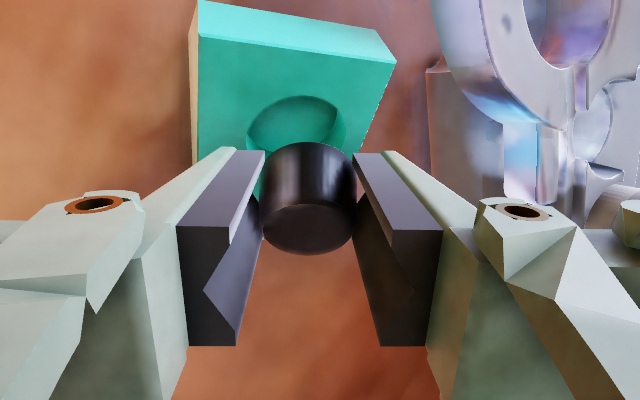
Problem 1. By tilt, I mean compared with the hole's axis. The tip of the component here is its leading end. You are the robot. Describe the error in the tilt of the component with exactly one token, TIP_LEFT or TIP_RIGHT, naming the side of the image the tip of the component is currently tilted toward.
TIP_RIGHT

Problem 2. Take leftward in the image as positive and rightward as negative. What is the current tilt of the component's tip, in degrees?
-11°

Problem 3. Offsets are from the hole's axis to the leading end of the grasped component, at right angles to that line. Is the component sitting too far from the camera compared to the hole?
Yes

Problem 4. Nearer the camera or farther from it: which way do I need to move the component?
Nearer the camera.
